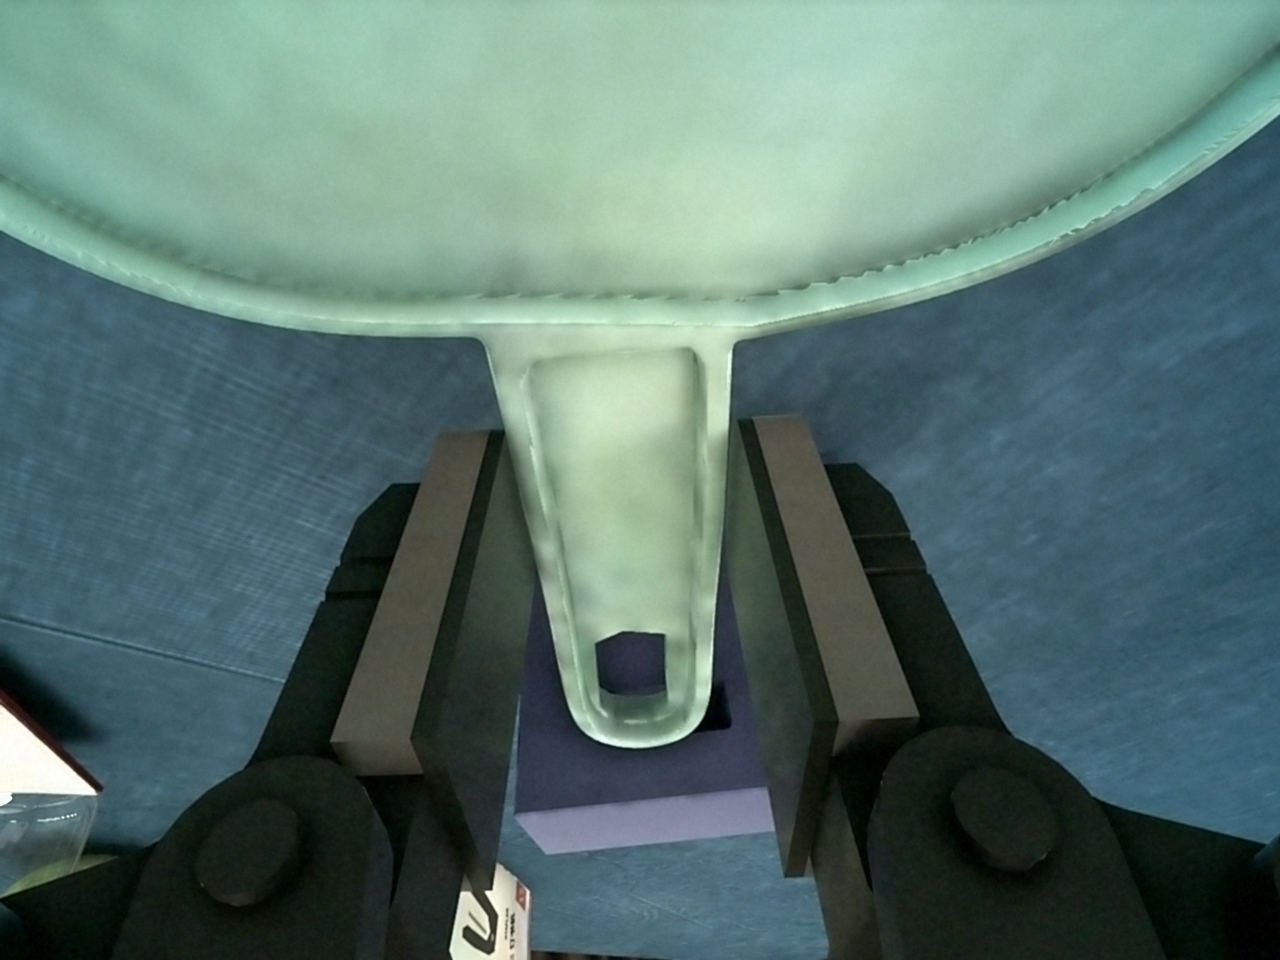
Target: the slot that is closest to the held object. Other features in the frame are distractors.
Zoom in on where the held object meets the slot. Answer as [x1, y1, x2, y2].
[420, 410, 870, 860]
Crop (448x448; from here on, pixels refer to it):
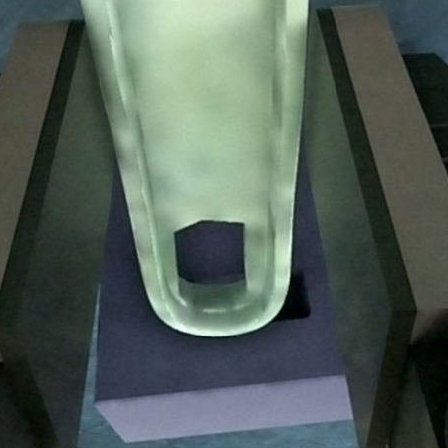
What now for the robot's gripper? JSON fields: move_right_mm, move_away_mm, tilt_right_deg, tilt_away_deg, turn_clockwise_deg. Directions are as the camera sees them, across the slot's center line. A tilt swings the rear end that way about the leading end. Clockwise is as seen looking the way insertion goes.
{"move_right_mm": 4.5, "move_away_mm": 2.4, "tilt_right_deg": -6, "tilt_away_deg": -3, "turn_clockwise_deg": -2}
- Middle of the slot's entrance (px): (243, 298)
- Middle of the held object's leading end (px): (219, 314)
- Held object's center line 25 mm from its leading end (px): (212, 230)
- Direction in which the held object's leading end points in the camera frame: [0.05, 0.72, 0.70]
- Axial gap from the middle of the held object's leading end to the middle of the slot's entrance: 2 mm
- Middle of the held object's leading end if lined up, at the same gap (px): (241, 293)
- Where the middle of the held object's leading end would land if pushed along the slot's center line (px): (221, 319)
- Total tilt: 7.1 degrees
